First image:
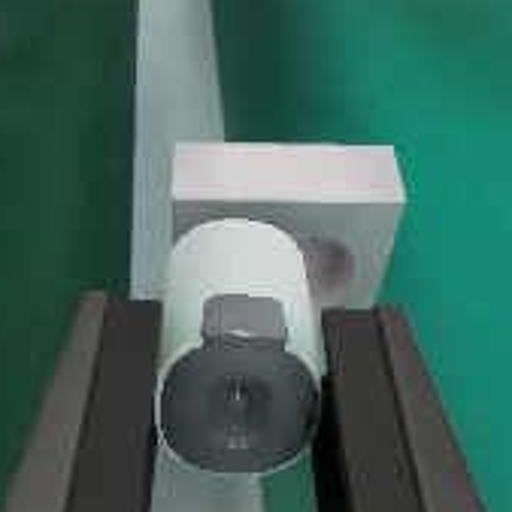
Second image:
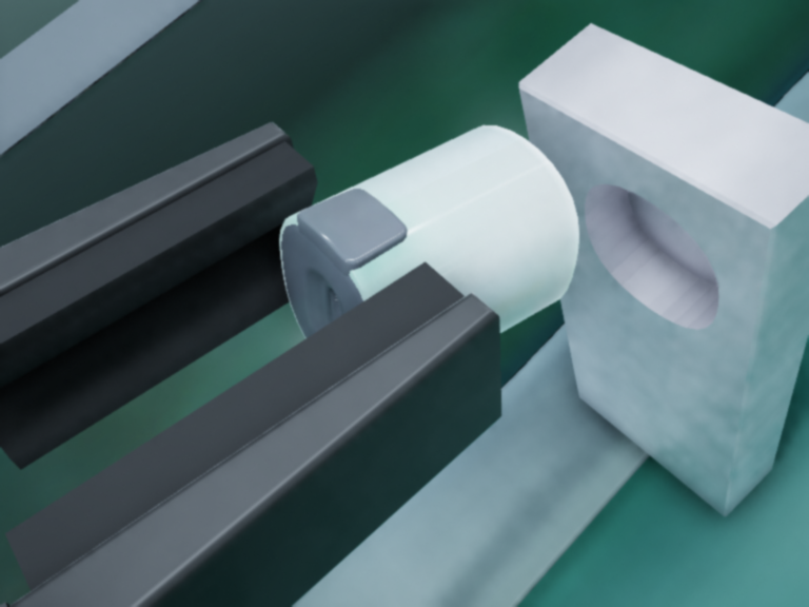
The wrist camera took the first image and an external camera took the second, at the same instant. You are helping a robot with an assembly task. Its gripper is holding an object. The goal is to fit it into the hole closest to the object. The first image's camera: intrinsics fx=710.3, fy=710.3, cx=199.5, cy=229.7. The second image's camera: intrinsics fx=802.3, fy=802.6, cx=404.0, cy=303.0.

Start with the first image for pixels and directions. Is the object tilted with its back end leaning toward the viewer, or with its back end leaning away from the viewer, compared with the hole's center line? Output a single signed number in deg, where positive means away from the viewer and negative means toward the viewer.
-18.2
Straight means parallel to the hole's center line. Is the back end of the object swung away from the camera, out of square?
No
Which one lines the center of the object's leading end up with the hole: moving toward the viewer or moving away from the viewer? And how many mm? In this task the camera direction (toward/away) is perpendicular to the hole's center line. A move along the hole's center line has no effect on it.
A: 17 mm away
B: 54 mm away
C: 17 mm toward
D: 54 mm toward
A
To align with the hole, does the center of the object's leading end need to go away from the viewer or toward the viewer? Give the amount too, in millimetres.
17 mm away
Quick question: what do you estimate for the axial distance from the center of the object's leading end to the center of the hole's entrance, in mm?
15
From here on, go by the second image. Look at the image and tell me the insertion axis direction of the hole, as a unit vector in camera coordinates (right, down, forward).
[0.74, -0.64, 0.19]
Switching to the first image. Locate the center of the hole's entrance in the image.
(290, 278)
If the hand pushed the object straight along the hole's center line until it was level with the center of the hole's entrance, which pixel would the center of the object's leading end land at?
(233, 230)
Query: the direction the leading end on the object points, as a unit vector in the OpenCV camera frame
[0.03, -0.48, 0.88]
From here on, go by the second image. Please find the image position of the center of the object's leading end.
(513, 217)
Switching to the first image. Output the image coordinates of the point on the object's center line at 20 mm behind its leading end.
(236, 350)
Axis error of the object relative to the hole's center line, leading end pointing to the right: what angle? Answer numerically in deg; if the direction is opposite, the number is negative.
-1.3
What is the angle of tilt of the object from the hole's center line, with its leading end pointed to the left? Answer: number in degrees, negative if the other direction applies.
1.3
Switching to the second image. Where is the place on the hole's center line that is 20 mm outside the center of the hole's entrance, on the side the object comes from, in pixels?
(563, 336)
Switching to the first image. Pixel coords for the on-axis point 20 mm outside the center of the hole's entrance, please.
(296, 353)
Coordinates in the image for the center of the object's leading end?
(234, 286)
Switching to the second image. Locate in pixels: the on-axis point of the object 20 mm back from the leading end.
(413, 270)
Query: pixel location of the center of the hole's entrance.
(647, 259)
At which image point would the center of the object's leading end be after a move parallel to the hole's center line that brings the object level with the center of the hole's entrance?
(580, 159)
